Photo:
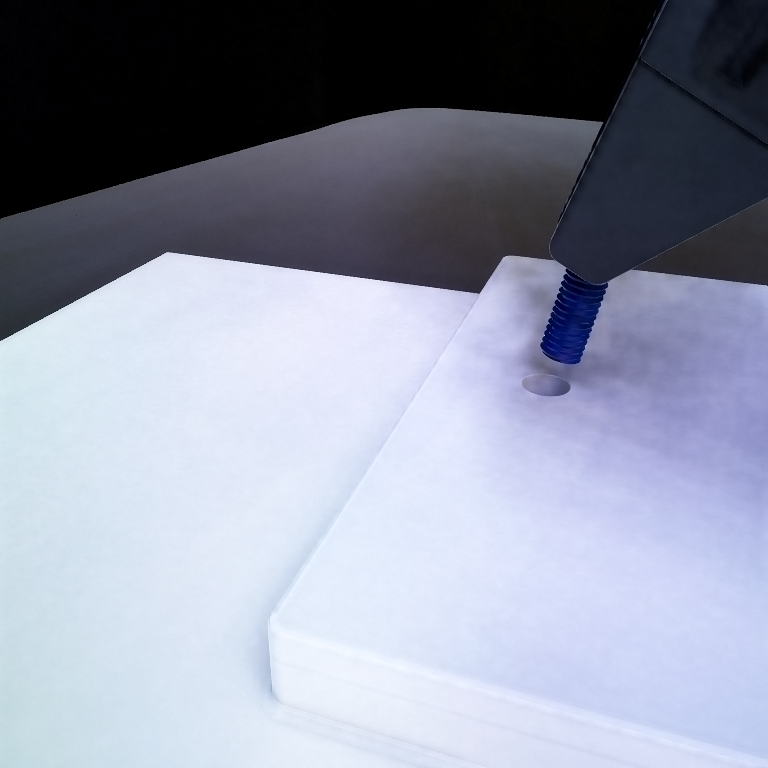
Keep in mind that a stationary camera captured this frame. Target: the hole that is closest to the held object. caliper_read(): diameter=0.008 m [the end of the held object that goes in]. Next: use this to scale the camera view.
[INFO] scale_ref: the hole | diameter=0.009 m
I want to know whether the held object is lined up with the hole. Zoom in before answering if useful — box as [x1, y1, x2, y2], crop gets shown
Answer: [450, 260, 650, 460]
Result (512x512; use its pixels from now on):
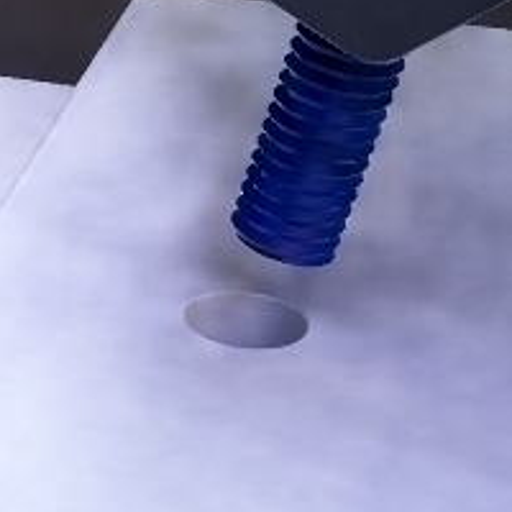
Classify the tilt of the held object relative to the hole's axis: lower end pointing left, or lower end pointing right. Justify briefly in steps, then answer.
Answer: Lower end at (281, 239)
10 mm back along its center line: (324, 119)
If it were straight, that would be at (297, 114)
The difference has a component of 26.7 px right
At about 14.29 px/mm, that's 26.7 / 14.29 = 1.9 mm
Its upper end leans asin(1.9 / 10) = 11° that way, so its lower end points left
Final answer: left
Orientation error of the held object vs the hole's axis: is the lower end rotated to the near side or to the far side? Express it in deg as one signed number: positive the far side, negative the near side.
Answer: 0
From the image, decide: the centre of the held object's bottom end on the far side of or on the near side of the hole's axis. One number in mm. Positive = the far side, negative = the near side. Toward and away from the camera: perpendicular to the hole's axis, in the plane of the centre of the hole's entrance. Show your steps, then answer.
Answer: Lower end at (281, 239), hole at (245, 318)
Gap along the axis ≈ 5.7 mm
Pushed straight in, it lands at (272, 308)
Its miss has a component of 13.2 px to the far side
Scale that way ≈ 6.02 px/mm
Offset = 13.2 / 6.02 = 2.2 mm
Final answer: 2.2
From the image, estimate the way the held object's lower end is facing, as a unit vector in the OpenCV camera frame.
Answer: [-0.19, 0.84, 0.50]
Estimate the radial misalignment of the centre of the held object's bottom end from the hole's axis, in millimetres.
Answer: 2.9
